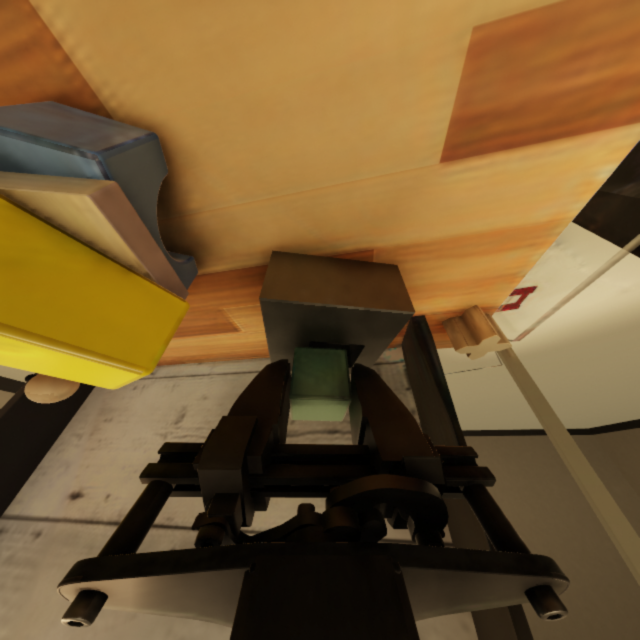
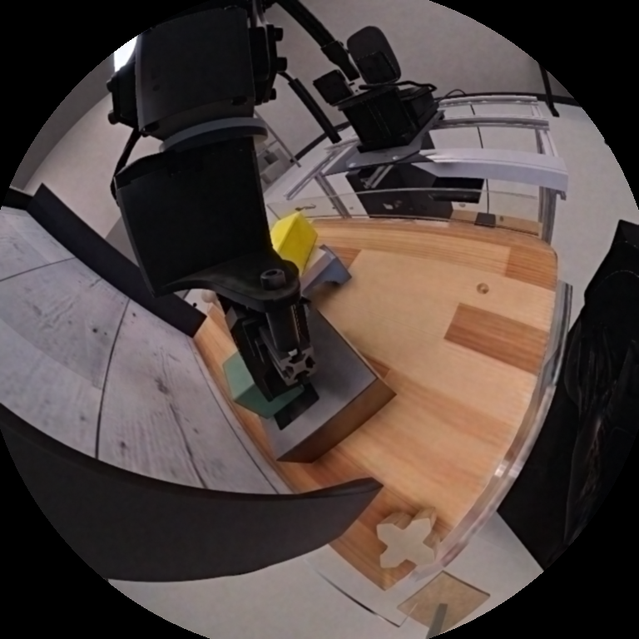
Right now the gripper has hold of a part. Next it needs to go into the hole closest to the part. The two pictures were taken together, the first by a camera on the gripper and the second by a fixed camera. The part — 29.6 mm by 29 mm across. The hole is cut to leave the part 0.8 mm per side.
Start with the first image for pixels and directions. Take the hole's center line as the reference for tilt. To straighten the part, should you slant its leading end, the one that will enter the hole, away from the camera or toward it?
toward
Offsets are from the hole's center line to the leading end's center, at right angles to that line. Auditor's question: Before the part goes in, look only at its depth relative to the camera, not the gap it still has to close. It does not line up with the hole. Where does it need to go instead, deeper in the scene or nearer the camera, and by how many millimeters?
Nearer the camera, 3 mm
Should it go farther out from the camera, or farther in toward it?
Farther in toward the camera, 3 mm.
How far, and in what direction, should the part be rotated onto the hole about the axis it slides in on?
3 degrees clockwise
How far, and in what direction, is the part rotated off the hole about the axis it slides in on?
3 degrees counterclockwise
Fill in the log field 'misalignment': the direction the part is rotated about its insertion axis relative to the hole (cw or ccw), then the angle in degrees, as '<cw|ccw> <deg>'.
ccw 3
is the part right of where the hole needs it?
no
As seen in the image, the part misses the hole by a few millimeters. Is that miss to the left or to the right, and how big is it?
To the left, 9 mm
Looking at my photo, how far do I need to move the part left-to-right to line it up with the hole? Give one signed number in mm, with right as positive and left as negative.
+9 mm
